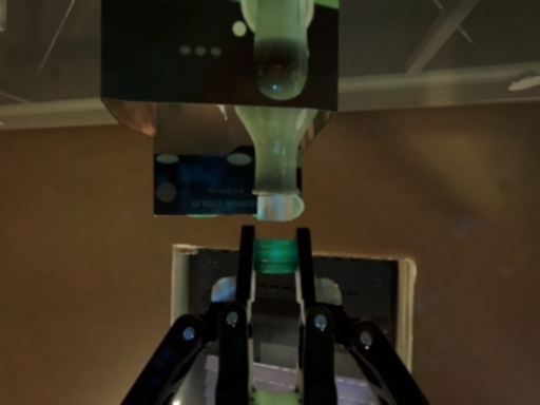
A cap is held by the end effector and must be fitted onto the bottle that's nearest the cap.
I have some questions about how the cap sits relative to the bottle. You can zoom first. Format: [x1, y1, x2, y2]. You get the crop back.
[220, 170, 330, 280]
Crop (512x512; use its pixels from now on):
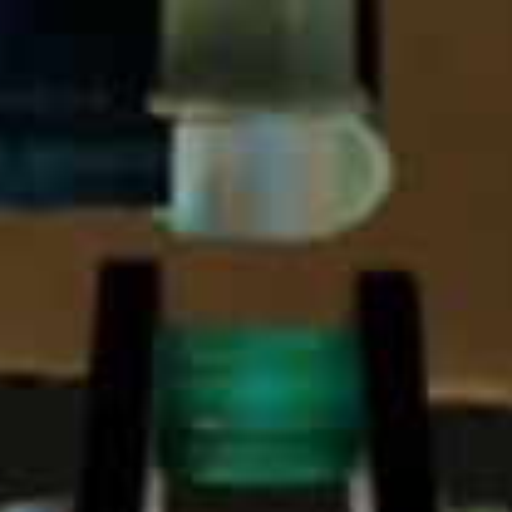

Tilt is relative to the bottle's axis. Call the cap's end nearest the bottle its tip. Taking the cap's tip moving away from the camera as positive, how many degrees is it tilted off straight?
11°

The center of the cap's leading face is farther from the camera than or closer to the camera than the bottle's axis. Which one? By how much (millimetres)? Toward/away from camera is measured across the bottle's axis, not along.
Can't tell exactly from this view: somewhere between 23.0 mm closer and 5.0 mm farther. A closer look or another angle would help.
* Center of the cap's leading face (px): (256, 326)
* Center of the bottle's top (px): (254, 231)
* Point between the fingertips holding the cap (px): (256, 292)
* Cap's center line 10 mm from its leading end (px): (255, 410)
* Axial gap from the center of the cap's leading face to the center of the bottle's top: 11.6 mm
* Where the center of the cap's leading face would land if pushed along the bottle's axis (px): (257, 231)
